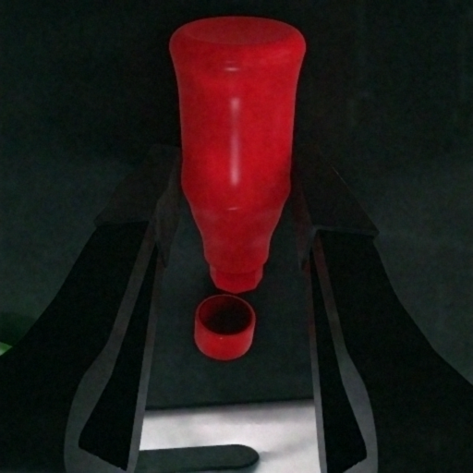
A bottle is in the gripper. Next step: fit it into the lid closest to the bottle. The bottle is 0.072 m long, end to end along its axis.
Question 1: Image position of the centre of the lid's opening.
(225, 314)
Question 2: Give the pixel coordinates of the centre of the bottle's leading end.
(236, 276)
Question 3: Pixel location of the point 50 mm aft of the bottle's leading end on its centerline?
(237, 121)
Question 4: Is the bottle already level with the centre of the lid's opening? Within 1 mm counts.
No
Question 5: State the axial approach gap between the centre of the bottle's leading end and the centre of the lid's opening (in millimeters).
21.4 mm
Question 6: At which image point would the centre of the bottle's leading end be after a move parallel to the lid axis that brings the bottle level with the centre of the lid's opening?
(230, 324)
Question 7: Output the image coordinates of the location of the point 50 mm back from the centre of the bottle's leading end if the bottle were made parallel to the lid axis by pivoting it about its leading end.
(254, 123)
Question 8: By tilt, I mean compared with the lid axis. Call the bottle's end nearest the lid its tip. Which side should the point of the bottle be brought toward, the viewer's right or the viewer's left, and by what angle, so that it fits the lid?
The viewer's left, 5°
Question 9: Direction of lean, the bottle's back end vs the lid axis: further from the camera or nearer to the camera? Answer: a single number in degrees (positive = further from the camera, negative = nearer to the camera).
+1
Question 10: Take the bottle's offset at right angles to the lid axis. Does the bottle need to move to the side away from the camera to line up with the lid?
Yes
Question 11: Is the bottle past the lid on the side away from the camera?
No
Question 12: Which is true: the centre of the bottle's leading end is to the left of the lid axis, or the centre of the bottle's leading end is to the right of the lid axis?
Right
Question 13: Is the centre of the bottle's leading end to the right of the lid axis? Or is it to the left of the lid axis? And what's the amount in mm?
Right, 2.0 mm
